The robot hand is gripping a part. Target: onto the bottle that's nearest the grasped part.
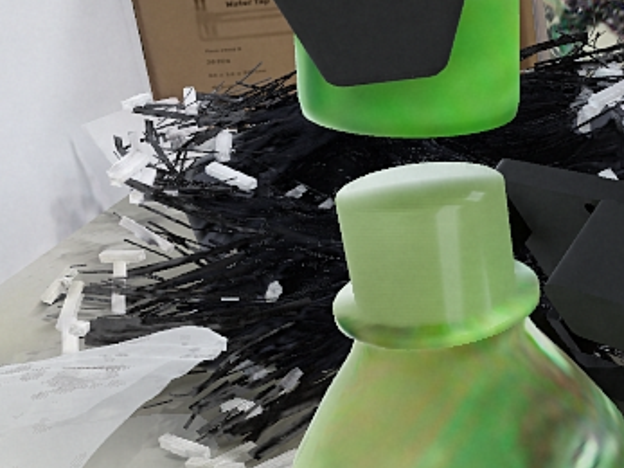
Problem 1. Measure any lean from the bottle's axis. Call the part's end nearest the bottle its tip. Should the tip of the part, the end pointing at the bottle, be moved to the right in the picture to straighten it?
Yes

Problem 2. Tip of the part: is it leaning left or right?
Left.
